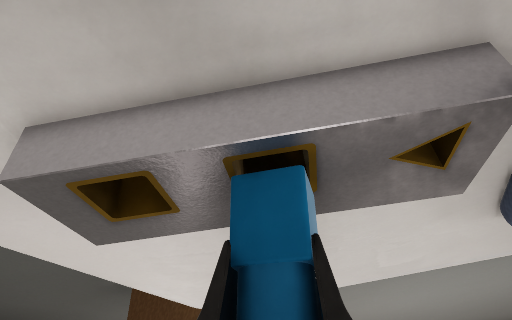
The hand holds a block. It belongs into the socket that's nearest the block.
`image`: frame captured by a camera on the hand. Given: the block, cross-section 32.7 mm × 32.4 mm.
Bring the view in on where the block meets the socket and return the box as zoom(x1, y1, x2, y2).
zoom(100, 20, 400, 320)
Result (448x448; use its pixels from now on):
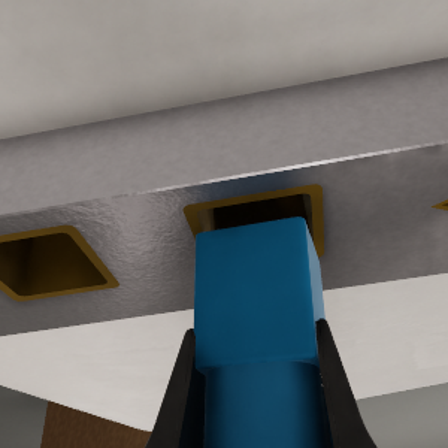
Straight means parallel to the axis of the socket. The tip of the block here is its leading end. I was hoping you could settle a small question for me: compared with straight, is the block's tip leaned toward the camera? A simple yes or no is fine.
Yes
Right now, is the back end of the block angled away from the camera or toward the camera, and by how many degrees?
Away from the camera, 4 degrees
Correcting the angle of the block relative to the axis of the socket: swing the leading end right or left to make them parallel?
Left
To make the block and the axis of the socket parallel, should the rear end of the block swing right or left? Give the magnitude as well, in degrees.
Right, 4°
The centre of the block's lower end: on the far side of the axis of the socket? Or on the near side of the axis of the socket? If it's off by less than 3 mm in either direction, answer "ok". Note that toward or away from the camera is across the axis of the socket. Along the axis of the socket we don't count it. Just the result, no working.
ok
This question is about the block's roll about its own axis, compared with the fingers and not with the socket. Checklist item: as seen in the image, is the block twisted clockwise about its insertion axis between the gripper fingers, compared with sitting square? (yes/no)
No
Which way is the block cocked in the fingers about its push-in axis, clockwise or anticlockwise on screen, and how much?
anticlockwise, 6°
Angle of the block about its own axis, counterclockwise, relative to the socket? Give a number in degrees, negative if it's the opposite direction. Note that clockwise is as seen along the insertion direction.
7
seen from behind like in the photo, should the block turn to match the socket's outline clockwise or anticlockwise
clockwise
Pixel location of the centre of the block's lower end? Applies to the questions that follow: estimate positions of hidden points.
(260, 249)
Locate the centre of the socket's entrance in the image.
(259, 233)
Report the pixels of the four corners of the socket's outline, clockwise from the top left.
(194, 210), (310, 192), (314, 253), (217, 267)
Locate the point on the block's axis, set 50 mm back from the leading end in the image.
(268, 423)
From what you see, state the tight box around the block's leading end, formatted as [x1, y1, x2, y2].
[193, 214, 320, 276]
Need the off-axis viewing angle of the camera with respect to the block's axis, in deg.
62°
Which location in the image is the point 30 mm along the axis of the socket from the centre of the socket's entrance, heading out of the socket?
(270, 321)
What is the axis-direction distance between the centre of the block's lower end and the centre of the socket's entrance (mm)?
5.7 mm
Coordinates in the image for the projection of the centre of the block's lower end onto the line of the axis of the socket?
(261, 248)
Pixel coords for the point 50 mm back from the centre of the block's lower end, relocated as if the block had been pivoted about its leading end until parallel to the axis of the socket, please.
(282, 419)
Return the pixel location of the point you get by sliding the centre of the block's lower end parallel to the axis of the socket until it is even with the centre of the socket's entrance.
(259, 234)
